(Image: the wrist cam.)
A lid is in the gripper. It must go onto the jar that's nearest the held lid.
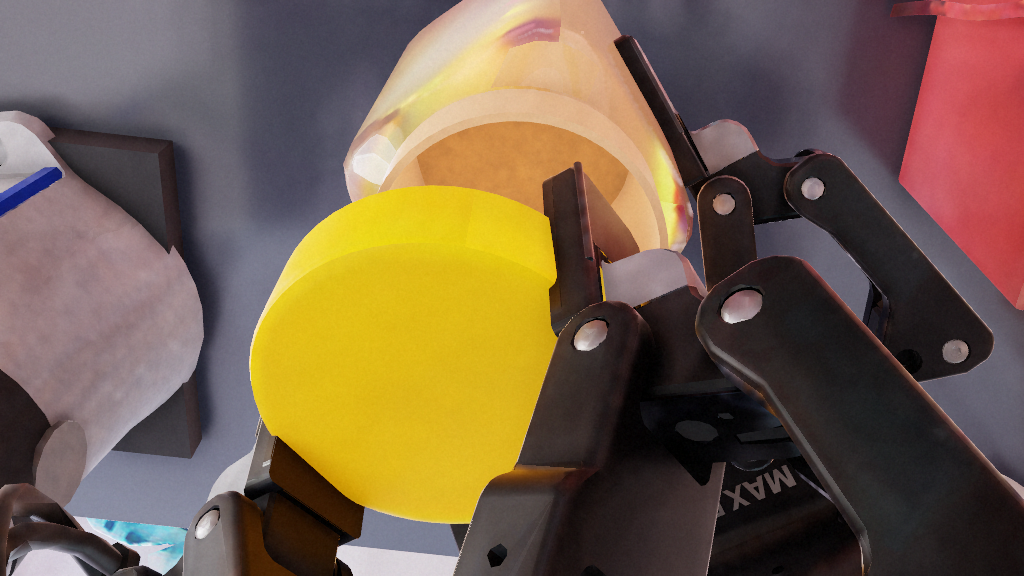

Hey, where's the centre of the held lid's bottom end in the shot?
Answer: (448, 339)
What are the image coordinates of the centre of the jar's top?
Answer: (516, 259)
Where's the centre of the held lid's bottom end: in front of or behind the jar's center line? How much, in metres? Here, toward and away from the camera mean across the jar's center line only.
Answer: behind, 0.0102 m
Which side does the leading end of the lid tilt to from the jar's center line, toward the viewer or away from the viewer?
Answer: toward
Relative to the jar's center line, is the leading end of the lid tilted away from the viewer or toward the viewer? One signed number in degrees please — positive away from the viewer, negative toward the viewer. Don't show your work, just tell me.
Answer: -5
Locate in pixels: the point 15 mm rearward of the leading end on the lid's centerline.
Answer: (437, 399)
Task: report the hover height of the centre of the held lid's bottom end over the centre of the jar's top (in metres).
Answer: 0.0130 m
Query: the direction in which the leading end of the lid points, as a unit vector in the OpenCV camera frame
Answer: [0.05, -0.57, 0.82]
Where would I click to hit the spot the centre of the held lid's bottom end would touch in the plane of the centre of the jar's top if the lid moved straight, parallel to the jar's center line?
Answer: (455, 300)
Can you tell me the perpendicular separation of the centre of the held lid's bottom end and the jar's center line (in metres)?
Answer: 0.0141 m
